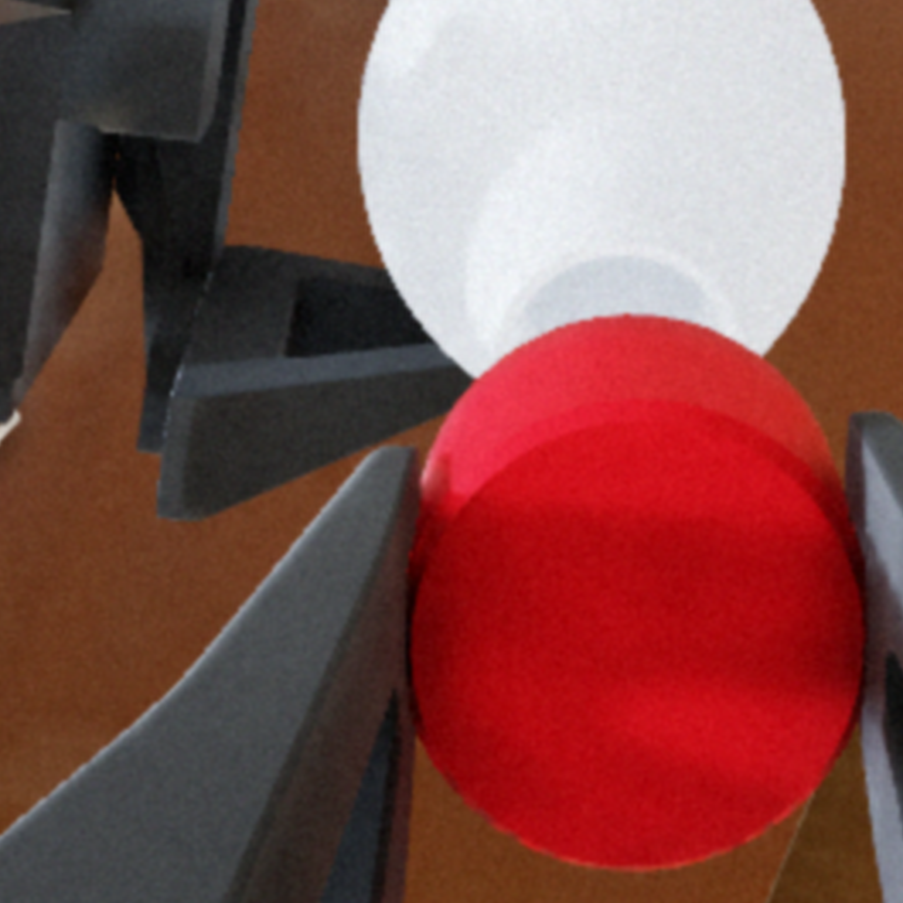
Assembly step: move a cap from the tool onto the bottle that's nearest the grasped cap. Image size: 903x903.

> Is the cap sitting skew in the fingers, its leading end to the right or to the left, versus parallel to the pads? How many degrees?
0°

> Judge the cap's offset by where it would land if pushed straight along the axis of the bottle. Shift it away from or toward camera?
Away

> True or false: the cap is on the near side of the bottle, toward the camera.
True

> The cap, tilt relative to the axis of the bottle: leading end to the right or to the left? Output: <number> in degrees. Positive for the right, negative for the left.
0
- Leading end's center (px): (630, 522)
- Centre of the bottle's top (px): (619, 368)
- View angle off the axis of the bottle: 22°
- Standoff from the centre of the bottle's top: 35.4 mm
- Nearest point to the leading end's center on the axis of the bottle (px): (633, 564)
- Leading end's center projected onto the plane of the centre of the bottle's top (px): (616, 336)
